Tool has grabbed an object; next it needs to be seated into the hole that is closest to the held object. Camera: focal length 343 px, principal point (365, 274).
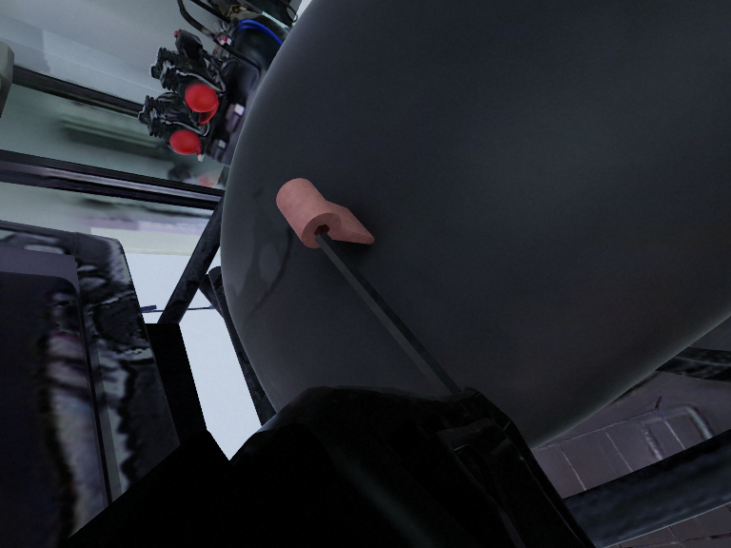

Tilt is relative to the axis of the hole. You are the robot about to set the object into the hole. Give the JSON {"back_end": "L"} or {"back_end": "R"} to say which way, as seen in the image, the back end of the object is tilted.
{"back_end": "R"}
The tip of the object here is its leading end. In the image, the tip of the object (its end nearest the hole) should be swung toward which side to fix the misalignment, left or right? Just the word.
right
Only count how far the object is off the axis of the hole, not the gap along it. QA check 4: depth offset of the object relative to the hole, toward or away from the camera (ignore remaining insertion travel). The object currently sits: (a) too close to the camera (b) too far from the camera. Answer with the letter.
a
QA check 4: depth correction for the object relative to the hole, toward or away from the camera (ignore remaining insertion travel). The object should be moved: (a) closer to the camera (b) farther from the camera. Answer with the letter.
b
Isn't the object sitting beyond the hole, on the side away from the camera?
No
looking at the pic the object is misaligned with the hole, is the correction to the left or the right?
to the right
